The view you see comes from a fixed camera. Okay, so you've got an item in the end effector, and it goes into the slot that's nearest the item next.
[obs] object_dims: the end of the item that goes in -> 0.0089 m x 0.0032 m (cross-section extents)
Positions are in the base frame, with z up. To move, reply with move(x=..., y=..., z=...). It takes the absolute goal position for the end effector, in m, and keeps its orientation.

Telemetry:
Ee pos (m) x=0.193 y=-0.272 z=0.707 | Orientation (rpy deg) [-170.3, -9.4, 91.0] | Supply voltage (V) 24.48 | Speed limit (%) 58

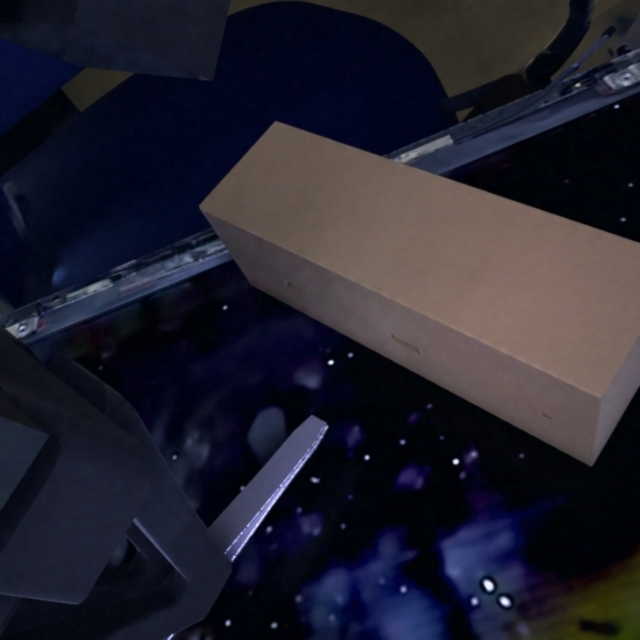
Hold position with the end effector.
move(x=0.193, y=-0.272, z=0.707)
